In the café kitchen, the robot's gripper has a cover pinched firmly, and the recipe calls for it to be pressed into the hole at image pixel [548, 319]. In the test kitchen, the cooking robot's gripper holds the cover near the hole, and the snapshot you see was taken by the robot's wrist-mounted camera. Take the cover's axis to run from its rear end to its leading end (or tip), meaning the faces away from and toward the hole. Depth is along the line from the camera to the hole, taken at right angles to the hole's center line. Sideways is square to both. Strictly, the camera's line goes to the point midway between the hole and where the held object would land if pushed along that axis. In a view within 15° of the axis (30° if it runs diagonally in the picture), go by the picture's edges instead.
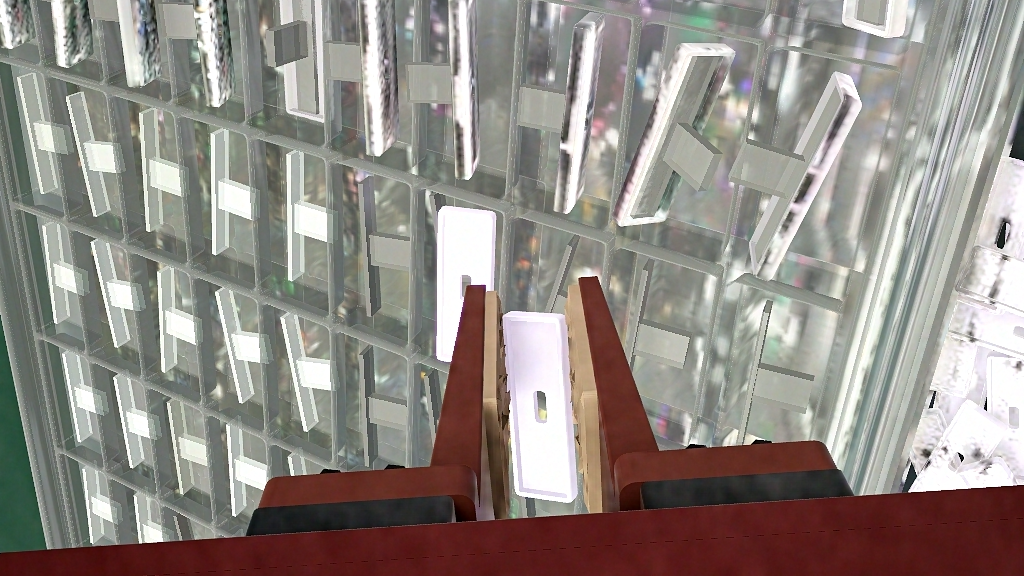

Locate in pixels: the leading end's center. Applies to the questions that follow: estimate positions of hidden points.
[543, 404]
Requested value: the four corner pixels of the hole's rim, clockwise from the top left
[510, 215], [605, 244], [584, 417], [498, 384]
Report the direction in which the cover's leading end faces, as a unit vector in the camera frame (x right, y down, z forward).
[0.44, -0.24, 0.86]
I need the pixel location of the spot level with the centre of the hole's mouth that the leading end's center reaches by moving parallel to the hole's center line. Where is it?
[596, 351]
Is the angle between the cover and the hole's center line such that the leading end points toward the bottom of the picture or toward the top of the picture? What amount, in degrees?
4° down
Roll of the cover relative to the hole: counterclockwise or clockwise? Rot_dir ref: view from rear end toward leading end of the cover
counterclockwise
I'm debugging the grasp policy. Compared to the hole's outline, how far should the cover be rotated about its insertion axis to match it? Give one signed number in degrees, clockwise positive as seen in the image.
14°
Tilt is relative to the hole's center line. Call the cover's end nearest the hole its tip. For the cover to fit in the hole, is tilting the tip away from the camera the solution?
No
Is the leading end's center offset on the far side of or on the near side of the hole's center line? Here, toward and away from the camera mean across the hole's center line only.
near side
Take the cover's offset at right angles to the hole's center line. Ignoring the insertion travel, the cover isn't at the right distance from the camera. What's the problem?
It's too close to the camera.
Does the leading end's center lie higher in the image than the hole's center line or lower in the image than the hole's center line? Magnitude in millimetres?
12 mm lower
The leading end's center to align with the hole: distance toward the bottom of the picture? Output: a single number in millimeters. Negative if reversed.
-12
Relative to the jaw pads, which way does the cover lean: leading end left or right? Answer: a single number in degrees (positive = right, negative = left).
26
